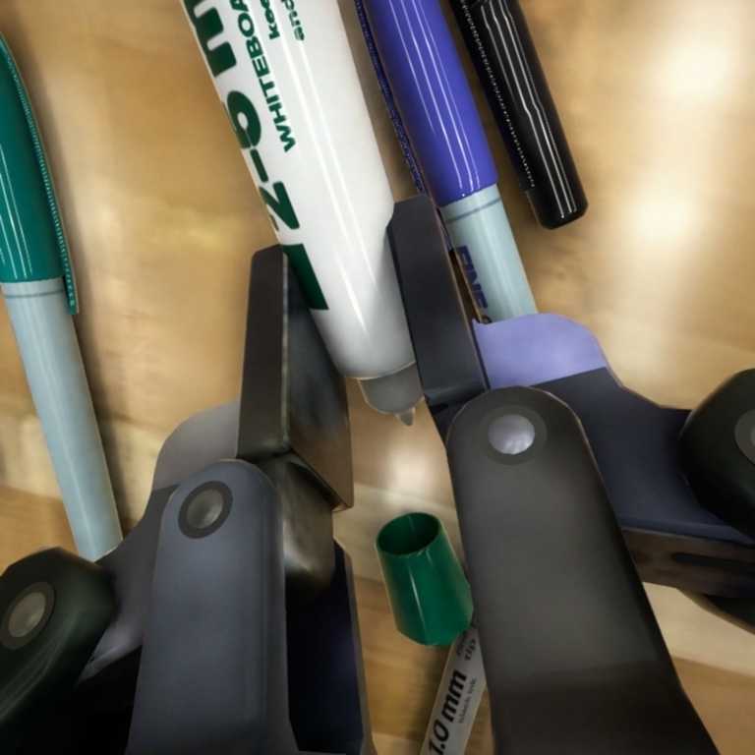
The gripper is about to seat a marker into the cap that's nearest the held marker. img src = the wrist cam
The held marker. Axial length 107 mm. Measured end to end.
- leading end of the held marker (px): (409, 424)
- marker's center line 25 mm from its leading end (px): (367, 302)
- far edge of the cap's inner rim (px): (403, 516)
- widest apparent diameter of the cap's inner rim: 64 px
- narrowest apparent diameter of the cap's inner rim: 38 px
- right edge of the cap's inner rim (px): (438, 523)
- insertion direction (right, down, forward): [0.29, 0.91, 0.29]
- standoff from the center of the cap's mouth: 29.0 mm
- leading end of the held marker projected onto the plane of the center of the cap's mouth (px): (448, 552)
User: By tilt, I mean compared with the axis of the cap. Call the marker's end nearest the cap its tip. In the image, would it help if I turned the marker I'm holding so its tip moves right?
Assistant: No
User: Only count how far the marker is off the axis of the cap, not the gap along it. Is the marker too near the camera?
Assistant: Yes
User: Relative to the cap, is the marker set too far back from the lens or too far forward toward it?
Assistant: Too far forward toward the lens, 10.1 mm.
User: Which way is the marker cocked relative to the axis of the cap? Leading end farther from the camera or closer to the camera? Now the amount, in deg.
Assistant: 12° farther
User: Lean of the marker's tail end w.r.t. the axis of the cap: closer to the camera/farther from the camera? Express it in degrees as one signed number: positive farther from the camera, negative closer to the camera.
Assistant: -12
